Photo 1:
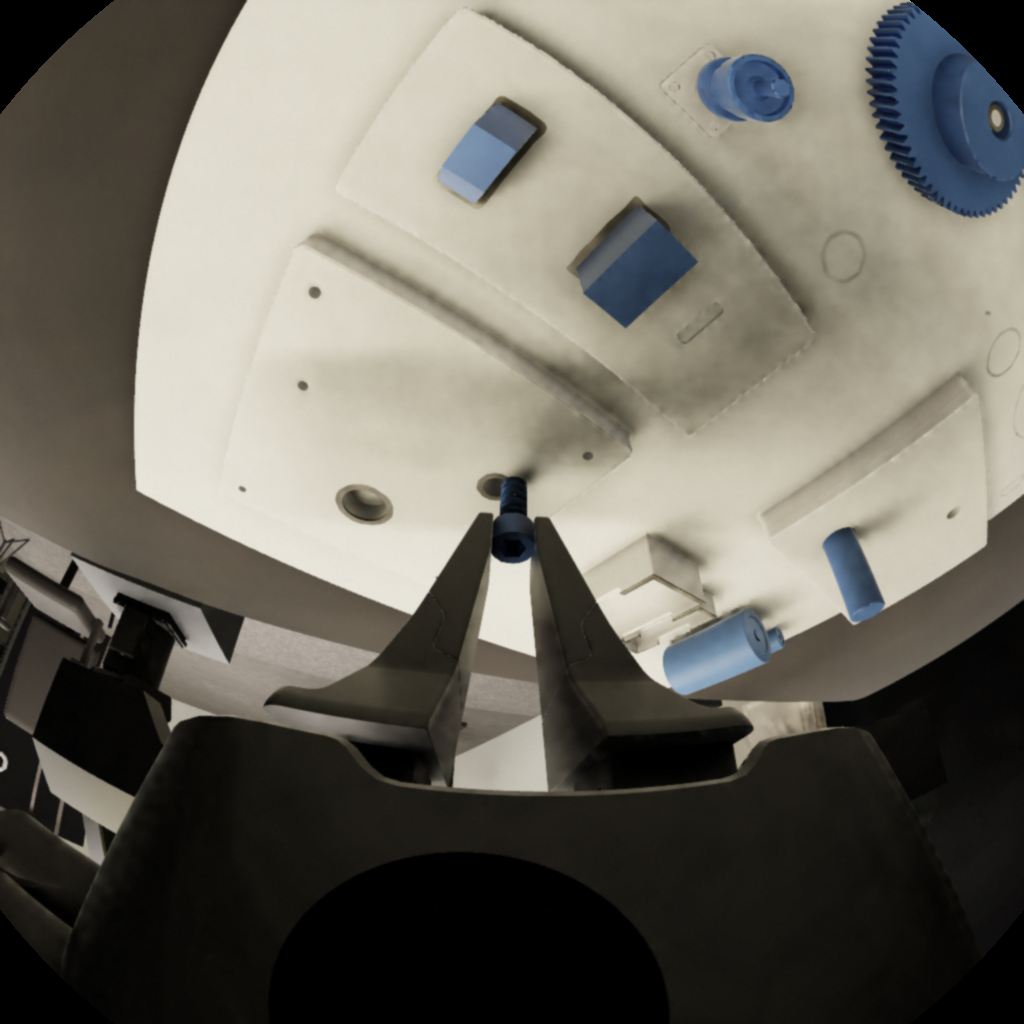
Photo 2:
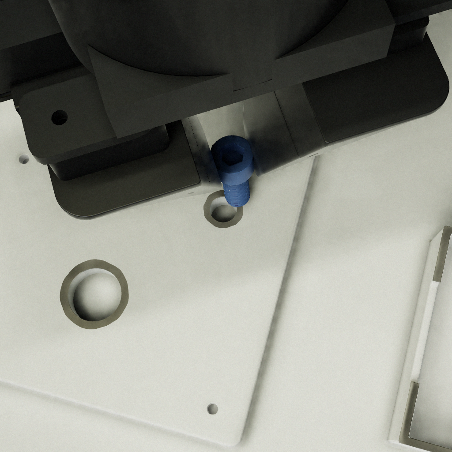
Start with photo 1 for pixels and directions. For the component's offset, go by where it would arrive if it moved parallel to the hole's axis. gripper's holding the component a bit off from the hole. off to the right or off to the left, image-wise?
to the right
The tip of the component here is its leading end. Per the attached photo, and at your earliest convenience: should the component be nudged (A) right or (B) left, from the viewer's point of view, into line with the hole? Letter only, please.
B
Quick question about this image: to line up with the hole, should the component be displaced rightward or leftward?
It should be displaced leftward.
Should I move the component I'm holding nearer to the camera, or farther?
I should move it farther.
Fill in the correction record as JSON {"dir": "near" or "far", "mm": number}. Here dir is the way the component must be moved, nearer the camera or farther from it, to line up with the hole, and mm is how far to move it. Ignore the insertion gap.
{"dir": "far", "mm": 2.5}
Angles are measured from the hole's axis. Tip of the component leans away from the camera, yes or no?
Yes
